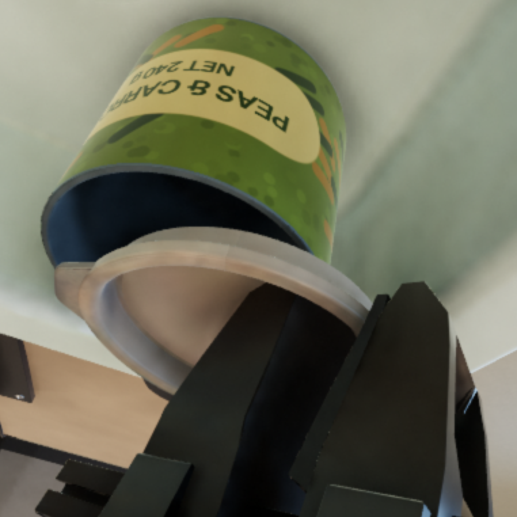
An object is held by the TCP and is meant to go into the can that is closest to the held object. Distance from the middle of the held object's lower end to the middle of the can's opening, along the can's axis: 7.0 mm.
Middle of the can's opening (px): (184, 284)
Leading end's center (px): (247, 324)
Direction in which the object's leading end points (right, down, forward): [0.23, -0.82, 0.53]
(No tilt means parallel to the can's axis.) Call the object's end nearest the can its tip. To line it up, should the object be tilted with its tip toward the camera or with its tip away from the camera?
Tilt it 2.1° with its tip away from the camera.
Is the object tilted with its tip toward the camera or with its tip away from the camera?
It's tilted 2.1° with its tip toward the camera.
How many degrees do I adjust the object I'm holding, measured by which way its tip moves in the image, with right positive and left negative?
-3.2°
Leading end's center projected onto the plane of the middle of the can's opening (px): (253, 298)
